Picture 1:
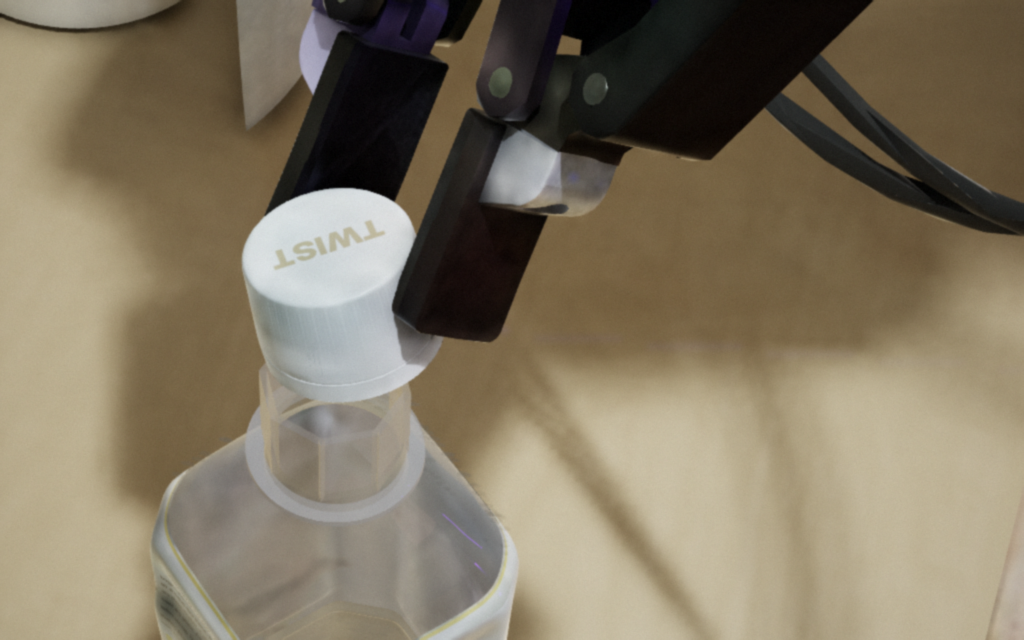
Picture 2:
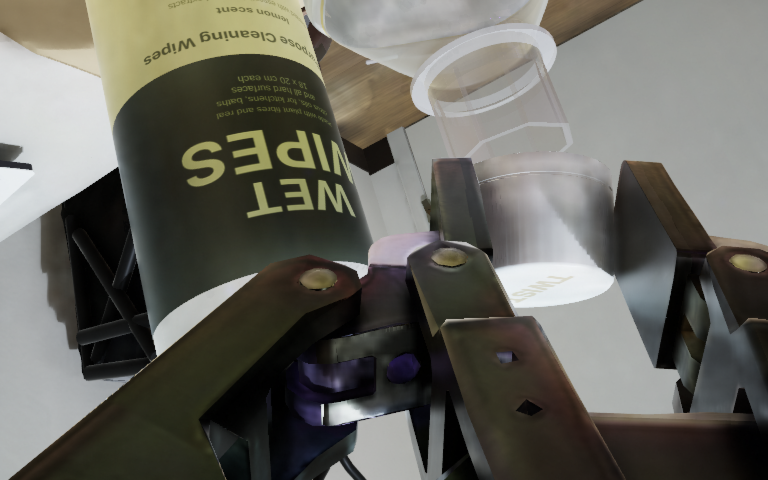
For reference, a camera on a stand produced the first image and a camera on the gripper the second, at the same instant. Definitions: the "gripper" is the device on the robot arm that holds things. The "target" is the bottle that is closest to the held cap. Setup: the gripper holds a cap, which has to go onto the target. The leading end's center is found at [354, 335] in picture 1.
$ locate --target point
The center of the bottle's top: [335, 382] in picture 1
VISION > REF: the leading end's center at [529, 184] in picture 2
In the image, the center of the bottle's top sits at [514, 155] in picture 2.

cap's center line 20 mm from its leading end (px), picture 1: [330, 251]
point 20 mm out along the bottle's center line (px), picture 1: [335, 314]
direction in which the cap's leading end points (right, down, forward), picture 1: [0.16, 0.71, 0.69]
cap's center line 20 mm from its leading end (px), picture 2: [535, 280]
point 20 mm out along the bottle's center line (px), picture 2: [546, 240]
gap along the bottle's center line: 9.2 mm
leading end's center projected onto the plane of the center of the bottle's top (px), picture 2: [514, 145]
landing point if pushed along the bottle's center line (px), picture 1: [353, 366]

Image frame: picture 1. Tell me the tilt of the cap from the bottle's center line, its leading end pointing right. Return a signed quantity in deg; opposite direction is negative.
+12

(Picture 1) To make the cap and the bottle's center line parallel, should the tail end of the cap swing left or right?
right

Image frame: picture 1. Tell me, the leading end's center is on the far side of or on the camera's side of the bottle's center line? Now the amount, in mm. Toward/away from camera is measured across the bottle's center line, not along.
far side, 3.6 mm

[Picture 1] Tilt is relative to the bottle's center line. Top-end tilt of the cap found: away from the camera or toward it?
The top end is tilted 10° away from the camera.

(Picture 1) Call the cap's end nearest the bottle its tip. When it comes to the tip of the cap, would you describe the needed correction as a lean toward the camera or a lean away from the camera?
Away

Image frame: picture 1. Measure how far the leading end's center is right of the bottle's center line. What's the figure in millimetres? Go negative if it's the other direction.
+3.2
